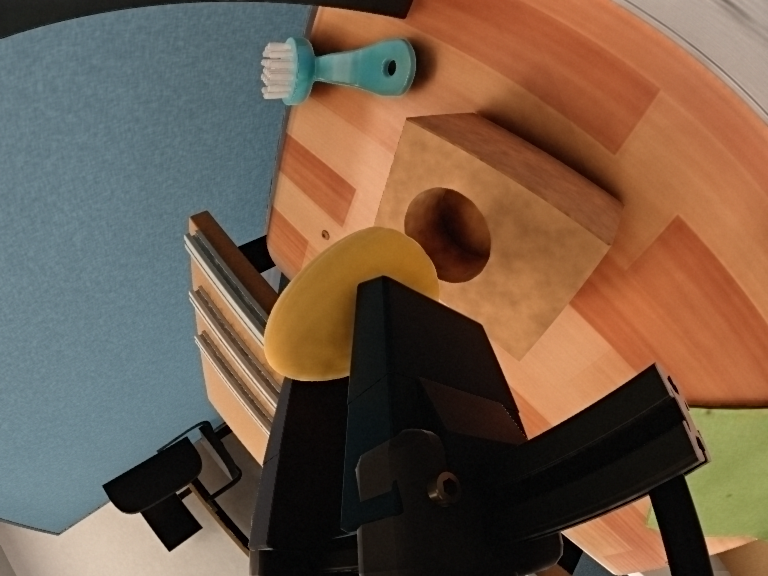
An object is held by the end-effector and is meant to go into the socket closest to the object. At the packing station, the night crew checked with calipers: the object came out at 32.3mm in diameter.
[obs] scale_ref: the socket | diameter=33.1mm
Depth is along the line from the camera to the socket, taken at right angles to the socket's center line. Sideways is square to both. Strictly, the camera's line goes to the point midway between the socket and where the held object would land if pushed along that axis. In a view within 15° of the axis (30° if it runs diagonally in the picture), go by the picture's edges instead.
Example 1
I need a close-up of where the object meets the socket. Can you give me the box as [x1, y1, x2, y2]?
[150, 90, 550, 490]
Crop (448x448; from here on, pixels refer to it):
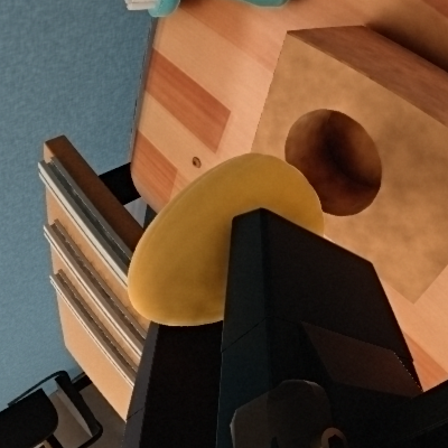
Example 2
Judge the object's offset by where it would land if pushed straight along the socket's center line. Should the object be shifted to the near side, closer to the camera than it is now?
Yes
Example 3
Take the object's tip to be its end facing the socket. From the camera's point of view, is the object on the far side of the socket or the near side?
The far side
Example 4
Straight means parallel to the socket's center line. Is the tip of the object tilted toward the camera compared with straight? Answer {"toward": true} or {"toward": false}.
{"toward": false}
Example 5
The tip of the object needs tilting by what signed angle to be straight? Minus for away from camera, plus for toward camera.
+14°
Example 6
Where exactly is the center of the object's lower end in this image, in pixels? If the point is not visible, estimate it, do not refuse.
(262, 218)
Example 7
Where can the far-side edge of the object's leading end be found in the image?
(219, 245)
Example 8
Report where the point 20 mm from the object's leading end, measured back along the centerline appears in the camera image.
(215, 249)
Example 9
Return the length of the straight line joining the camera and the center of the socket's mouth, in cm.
12.2 cm
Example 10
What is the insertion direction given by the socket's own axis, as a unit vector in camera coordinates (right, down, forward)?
[0.63, -0.41, 0.66]
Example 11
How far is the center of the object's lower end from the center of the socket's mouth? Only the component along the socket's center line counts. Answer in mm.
32.3 mm
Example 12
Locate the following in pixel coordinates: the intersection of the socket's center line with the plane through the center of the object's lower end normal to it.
(260, 206)
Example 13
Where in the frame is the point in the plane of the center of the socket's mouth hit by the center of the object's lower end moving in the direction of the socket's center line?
(330, 174)
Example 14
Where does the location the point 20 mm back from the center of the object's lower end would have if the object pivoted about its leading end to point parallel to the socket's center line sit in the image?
(202, 257)
